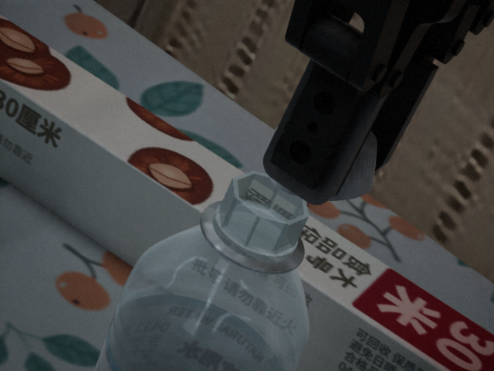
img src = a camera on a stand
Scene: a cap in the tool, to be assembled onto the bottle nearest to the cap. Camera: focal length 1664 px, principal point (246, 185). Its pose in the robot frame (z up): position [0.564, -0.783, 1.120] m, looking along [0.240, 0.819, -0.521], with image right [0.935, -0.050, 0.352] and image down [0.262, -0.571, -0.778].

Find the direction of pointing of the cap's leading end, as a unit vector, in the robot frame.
[0.28, -0.21, -0.94]
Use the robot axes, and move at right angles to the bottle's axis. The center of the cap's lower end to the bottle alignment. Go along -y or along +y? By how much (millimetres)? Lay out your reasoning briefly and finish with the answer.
Move right ≈ -11.2 mm, along [0.95, -0.31, 0.00]
Move to the far side ≈ -4.3 mm, along [0.31, 0.95, 0.00]
y: -11.2 × -0.31 + -4.3 × 0.95 = -0.6 mm
=> 0.6 mm -y
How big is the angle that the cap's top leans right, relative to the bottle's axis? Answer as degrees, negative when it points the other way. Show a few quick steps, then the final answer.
Leading end at (321, 180)
10 mm back along its center line: (324, 148)
If it were straight, that would be at (334, 153)
The difference has a component of 11.7 px left
At about 3.53 px/mm, that's 11.7 / 3.53 = 3.3 mm
Its top leans asin(3.3 / 10) = 19° that way, so its leading end points right
=> -19
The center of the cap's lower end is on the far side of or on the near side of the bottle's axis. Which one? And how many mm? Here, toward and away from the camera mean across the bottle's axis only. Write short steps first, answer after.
Leading end at (321, 180), bottle at (270, 197)
Gap along the axis ≈ 9.5 mm
Pushed straight on, it lands at (309, 206)
Its miss has a component of 7.8 px to the far side
Scale that way ≈ 1.8 px/mm
Offset = 7.8 / 1.8 = 4.3 mm
=> 4.3 mm to the far side
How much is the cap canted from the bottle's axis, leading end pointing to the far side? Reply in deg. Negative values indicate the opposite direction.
-7
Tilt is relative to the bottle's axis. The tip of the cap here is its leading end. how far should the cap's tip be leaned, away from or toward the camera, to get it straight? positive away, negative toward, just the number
+7°
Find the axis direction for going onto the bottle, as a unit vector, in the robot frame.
[0.00, 0.00, -1.00]
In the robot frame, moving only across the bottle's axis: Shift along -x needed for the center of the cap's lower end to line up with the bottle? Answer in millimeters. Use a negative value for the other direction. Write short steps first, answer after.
Move right ≈ -11.2 mm, along [0.95, -0.31, 0.00]
Move to the far side ≈ -4.3 mm, along [0.31, 0.95, 0.00]
x: -11.2 × 0.95 + -4.3 × 0.31 = -12.0 mm
=> 12.0
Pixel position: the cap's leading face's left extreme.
(271, 174)
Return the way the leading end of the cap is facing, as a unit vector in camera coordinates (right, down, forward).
[-0.06, 0.92, 0.38]
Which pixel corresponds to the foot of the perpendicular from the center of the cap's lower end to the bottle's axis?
(282, 171)
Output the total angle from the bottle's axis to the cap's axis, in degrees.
20
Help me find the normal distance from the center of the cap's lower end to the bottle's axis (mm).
12.0
